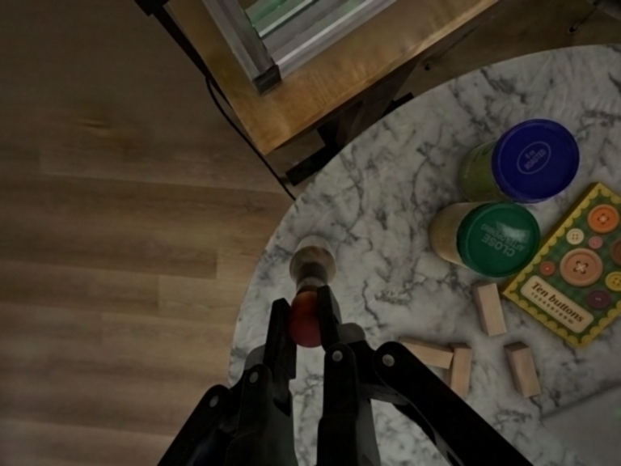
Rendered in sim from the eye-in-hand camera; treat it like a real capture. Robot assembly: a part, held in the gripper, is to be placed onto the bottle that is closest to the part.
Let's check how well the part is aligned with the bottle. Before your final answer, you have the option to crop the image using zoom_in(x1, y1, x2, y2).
zoom_in(260, 270, 360, 370)
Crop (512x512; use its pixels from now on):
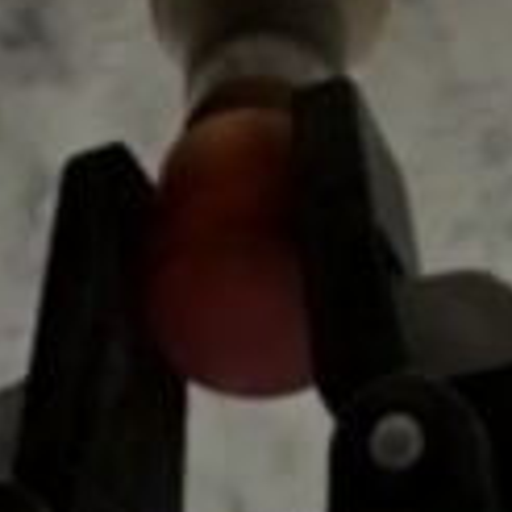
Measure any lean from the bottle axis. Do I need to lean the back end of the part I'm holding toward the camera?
Yes.
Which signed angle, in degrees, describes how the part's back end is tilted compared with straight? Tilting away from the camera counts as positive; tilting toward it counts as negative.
+16°
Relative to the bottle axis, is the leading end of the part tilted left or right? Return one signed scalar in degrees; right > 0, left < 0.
1
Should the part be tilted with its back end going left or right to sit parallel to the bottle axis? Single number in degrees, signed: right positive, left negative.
1
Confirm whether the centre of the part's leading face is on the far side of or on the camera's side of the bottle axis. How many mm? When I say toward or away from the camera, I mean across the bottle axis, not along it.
Far side, 2 mm
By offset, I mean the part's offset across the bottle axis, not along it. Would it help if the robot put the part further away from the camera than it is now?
No
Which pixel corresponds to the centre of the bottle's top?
[260, 156]
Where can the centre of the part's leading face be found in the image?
[257, 193]
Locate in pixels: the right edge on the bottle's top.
[343, 162]
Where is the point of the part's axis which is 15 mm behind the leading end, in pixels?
[248, 286]
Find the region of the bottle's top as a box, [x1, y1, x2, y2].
[178, 76, 341, 234]
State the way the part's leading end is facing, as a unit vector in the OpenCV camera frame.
[0.06, -0.36, 0.93]
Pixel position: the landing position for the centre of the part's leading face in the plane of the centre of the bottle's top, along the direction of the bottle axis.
[259, 168]
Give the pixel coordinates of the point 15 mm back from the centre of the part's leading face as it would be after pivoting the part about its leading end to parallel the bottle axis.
[253, 254]
